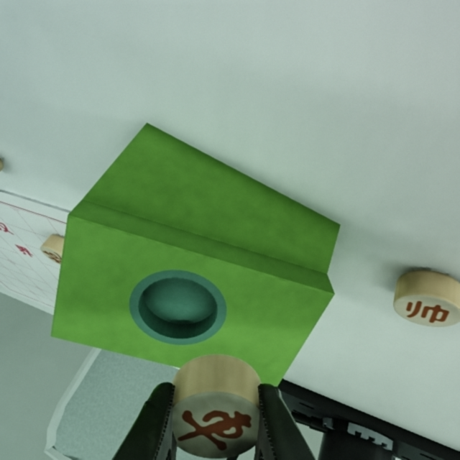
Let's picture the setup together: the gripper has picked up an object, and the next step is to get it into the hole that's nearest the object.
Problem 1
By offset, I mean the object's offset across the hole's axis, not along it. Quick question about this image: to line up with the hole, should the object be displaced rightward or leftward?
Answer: It should be displaced leftward.

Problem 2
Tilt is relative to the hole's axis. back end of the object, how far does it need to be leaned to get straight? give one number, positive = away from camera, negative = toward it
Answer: +4°

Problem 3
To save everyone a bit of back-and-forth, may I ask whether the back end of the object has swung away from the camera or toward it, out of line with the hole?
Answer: Toward
